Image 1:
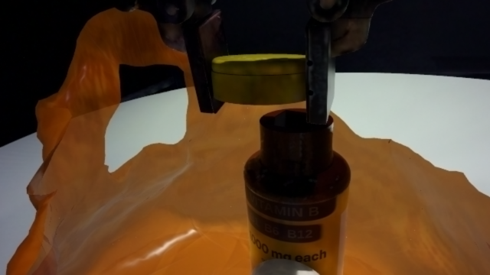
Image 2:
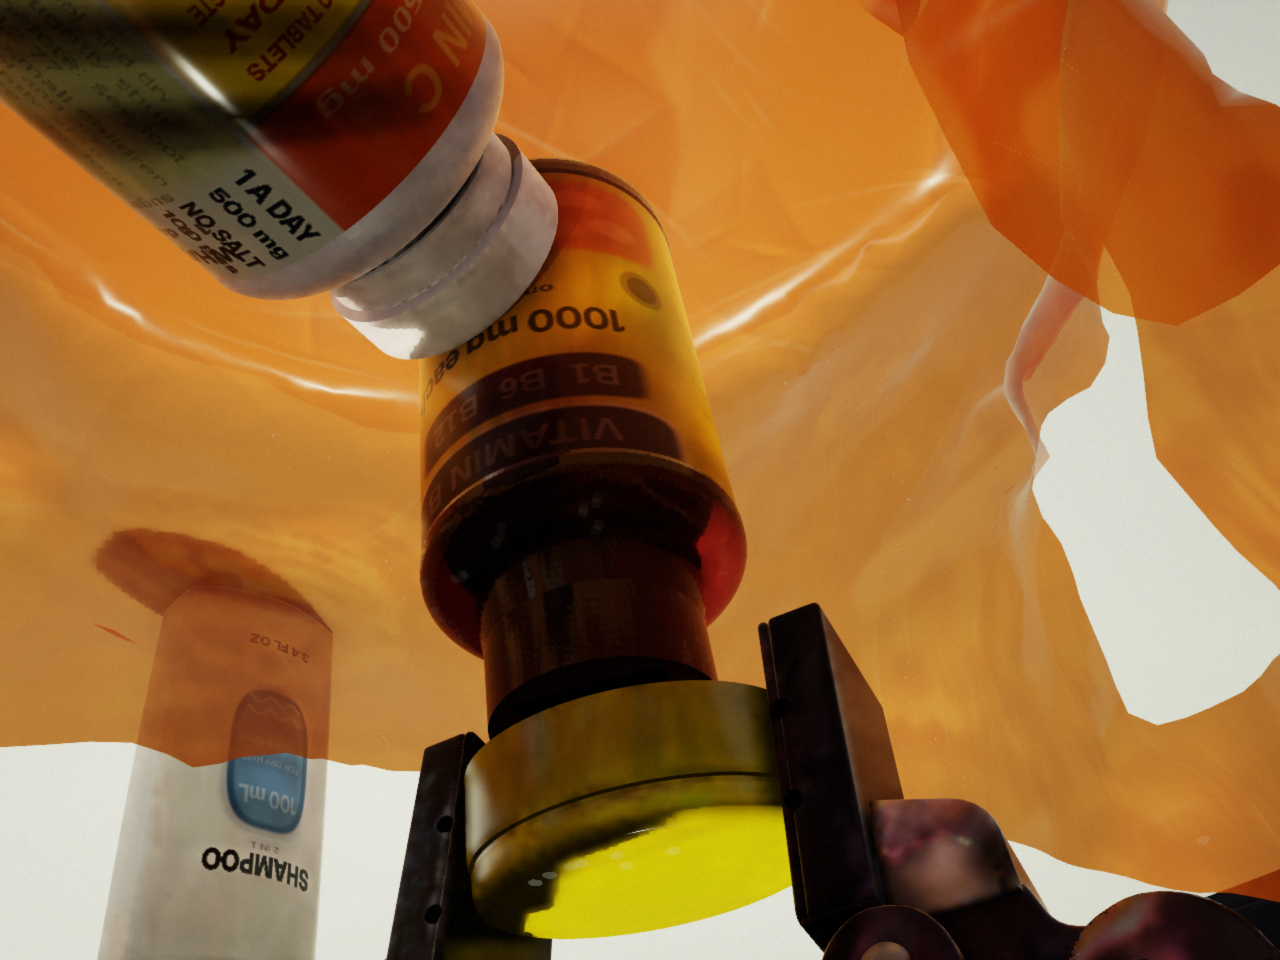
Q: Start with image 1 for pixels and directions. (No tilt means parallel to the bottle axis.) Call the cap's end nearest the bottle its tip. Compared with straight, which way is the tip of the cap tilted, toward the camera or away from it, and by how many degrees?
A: Toward the camera, 4.8°
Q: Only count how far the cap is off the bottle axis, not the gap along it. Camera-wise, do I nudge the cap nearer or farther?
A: farther
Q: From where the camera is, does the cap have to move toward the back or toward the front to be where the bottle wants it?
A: back
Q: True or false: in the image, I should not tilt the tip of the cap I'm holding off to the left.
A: True
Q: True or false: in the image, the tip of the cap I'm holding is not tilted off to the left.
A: False
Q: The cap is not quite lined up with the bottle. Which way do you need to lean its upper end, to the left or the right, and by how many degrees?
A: To the left, 1.7°
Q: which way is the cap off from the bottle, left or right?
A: left
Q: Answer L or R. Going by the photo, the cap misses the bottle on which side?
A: L
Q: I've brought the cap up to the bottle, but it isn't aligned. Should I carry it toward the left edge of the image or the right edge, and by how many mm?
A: The right edge, 14 mm
